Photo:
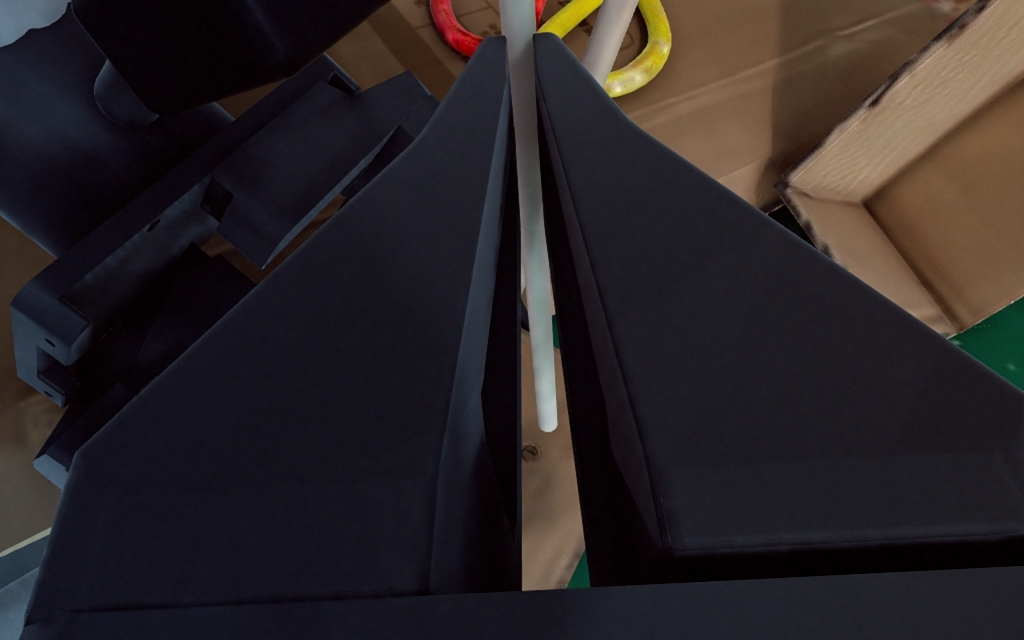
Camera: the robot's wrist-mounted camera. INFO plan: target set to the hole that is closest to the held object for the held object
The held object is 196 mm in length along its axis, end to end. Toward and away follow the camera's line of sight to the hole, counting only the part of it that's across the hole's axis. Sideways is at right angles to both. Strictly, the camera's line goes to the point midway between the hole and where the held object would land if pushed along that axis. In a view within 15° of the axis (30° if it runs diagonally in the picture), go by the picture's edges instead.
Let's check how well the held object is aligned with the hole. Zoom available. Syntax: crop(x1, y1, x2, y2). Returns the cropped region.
crop(510, 350, 660, 500)
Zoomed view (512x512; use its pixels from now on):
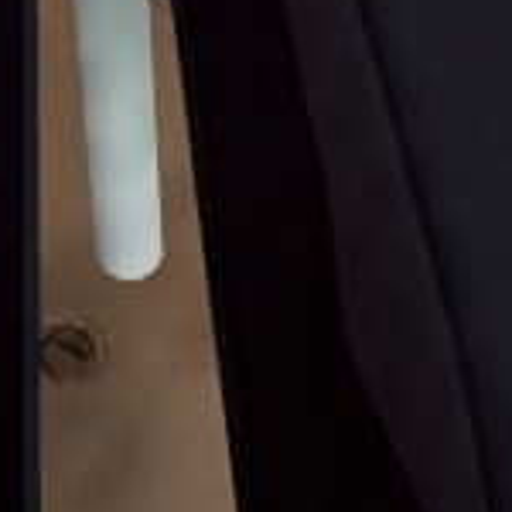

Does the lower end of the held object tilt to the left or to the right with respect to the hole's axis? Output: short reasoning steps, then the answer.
Lower end at (129, 255)
20 mm back along its center line: (118, 106)
If it were straight, that would be at (199, 126)
The difference has a component of 80.9 px to the left
At about 15.29 px/mm, that's 80.9 / 15.29 = 5.3 mm
Its rear end leans asin(5.3 / 20) = 15° that way, so its lower end points to the right
=> Right

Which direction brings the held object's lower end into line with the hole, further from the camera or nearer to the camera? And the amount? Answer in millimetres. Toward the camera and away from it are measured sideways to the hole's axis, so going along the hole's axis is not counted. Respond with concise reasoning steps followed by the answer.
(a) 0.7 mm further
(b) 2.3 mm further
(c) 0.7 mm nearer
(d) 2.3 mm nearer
Lower end at (129, 255), hole at (68, 348)
Gap along the axis ≈ 22.9 mm
Pushed straight in, it lands at (64, 376)
Its miss has a component of 26.2 px nearer to the camera
Scale that way ≈ 11.33 px/mm
Offset = 26.2 / 11.33 = 2.3 mm
=> b

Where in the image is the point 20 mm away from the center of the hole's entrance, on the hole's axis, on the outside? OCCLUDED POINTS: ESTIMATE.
(125, 242)
